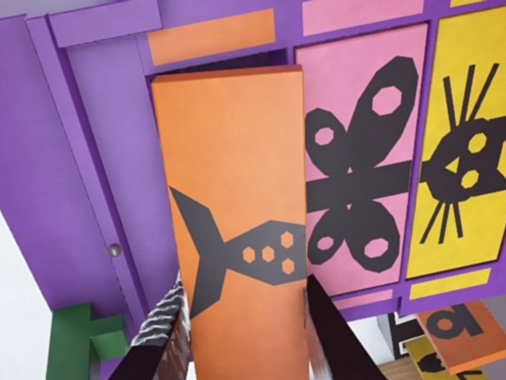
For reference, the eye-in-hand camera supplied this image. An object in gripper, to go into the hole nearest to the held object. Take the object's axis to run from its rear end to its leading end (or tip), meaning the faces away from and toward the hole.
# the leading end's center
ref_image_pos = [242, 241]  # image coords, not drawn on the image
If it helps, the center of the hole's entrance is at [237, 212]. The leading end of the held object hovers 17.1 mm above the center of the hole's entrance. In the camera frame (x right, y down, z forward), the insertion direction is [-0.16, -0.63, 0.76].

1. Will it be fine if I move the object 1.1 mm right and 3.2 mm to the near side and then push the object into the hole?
Not yet. That move goes the wrong way. Swing the object's rear end 11° right and 13° to the far side, pivoting on its leading end. Roll it 3° counterclockwise, as seen from its rear end. Shift the object 1.1 mm right and 3.2 mm to the far side. Then slide it straight in.
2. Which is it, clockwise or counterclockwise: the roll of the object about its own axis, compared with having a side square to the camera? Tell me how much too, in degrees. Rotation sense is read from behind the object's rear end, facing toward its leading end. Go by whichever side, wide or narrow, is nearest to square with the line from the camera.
8° counterclockwise
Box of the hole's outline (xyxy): [143, 47, 300, 326]
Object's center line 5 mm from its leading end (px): [241, 251]
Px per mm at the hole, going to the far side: 2.6
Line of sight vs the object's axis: 30°
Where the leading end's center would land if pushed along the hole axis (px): [231, 205]
